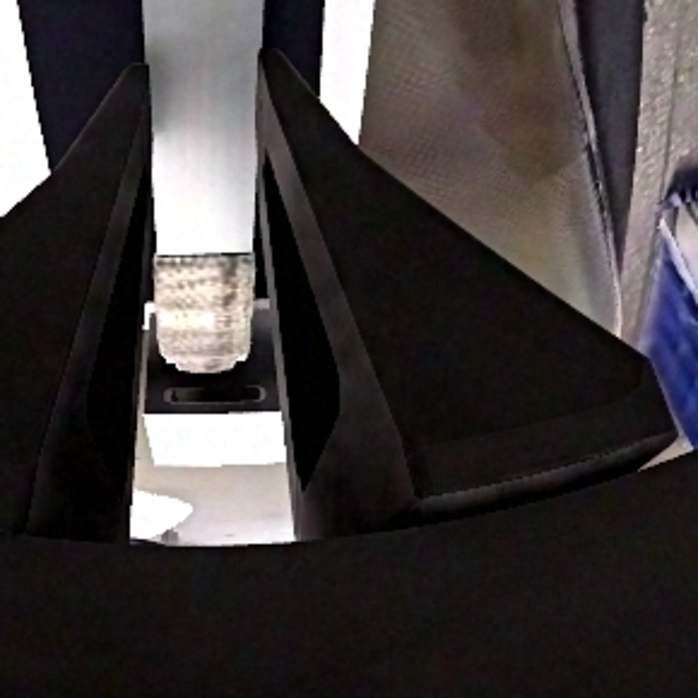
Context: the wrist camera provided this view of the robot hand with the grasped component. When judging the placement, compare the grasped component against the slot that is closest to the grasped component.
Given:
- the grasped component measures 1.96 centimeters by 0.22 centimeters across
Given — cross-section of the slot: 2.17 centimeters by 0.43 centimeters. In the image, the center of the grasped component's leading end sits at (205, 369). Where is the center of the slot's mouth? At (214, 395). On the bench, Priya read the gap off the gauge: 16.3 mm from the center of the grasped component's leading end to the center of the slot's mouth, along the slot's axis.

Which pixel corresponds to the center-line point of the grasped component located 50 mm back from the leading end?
(203, 231)
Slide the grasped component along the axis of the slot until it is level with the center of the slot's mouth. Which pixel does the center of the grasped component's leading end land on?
(207, 401)
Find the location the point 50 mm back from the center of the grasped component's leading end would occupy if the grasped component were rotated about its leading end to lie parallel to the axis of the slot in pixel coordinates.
(195, 230)
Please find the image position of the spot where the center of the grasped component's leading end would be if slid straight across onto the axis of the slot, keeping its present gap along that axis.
(212, 362)
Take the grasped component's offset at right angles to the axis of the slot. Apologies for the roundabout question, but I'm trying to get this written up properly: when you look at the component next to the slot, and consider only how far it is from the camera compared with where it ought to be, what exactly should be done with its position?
Move it farther from the camera
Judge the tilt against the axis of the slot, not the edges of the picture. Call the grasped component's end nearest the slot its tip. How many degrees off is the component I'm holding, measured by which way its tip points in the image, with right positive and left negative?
-1.7°
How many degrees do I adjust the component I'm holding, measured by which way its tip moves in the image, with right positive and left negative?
1.7°
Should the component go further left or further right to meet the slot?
right
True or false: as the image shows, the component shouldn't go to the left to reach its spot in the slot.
True
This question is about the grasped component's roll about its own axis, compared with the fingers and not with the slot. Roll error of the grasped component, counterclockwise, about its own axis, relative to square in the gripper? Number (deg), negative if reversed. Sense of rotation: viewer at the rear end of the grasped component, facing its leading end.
1.5
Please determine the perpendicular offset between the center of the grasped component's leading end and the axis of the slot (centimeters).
0.24 cm
